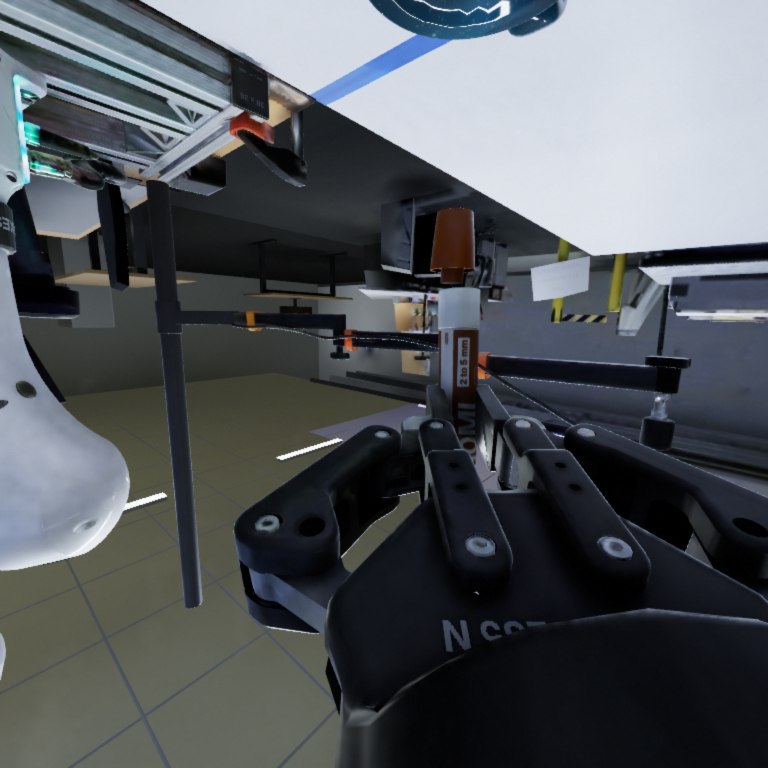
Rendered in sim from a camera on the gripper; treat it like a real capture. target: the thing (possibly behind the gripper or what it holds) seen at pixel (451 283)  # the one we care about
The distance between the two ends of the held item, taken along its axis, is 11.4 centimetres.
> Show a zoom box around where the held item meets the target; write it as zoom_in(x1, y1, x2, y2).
zoom_in(400, 250, 500, 350)
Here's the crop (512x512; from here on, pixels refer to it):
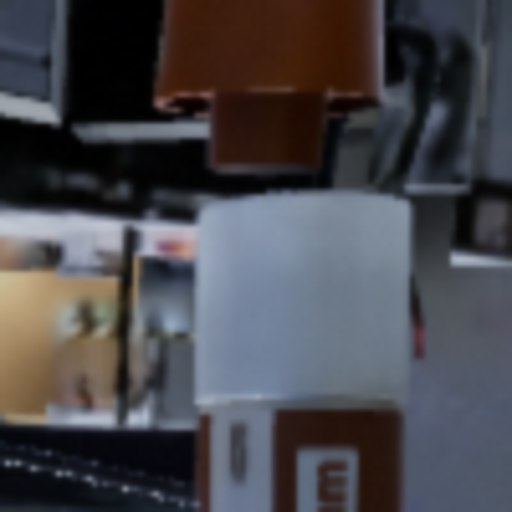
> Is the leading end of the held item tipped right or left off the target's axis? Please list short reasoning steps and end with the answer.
Leading end at x=303, y=207
20 mm back along its center line: x=299, y=444
If it were straight, that would be at x=291, y=444
The difference has a component of 8.2 px right
At about 11.78 px/mm, that's 8.2 / 11.78 = 0.7 mm
Its back end leans asin(0.7 / 20) = 2° that way, so its leading end points left
So: left
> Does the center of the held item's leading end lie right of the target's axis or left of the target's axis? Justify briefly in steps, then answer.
Leading end at x=303, y=207, target at x=264, y=170
Gap along the axis ≈ 2.7 mm
Pushed straight on, it lands at x=305, y=175
Its miss has a component of 40.7 px right
Scale that way ≈ 12.14 px/mm
Offset = 40.7 / 12.14 = 3.4 mm
So: right
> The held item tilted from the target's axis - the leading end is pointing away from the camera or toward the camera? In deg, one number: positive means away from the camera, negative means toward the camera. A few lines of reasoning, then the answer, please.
If it were straight, the held item would be seen about 86° from end-on
It's seen about 81° from end-on
Its back end leans 86 - 81 = 5° toward the camera, so its leading end points away from the camera
So: 5
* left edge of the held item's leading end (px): x=197, y=210
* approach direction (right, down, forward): [0.02, -0.98, -0.18]
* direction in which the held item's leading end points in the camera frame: [0.00, -1.00, -0.09]
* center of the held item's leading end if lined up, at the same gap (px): x=263, y=203
